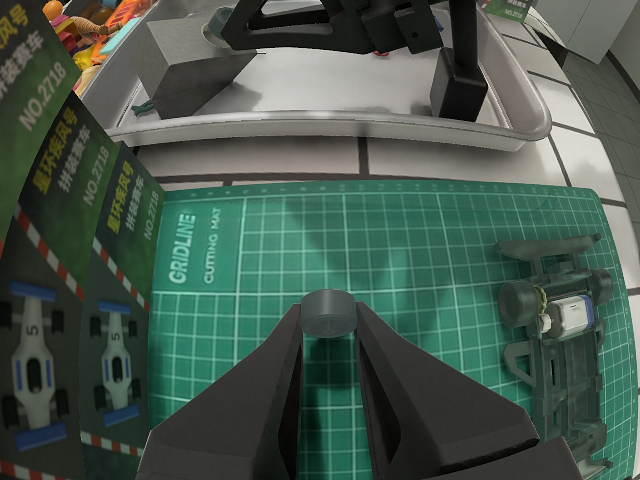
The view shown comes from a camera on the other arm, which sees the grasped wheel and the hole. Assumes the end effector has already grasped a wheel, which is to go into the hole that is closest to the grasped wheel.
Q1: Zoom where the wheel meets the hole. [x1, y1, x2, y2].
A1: [140, 0, 240, 100]
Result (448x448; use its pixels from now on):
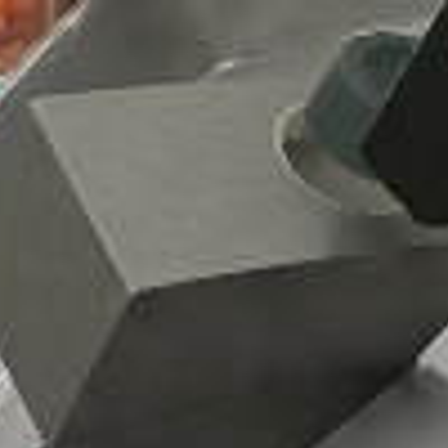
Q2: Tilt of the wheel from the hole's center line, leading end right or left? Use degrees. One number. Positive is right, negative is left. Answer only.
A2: +4
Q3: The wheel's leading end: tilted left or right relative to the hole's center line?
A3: right
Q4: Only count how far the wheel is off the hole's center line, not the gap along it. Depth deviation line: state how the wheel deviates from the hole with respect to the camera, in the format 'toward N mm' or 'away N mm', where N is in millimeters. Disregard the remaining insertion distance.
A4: toward 7 mm
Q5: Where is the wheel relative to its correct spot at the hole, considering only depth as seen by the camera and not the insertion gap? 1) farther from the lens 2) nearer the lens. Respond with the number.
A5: 2
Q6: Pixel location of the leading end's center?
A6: (375, 137)
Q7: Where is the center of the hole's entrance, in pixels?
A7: (352, 157)
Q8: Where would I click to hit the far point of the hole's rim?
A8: (379, 123)
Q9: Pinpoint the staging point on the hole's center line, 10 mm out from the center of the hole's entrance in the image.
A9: (389, 109)
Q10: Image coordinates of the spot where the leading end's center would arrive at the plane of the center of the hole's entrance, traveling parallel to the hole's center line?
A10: (340, 183)
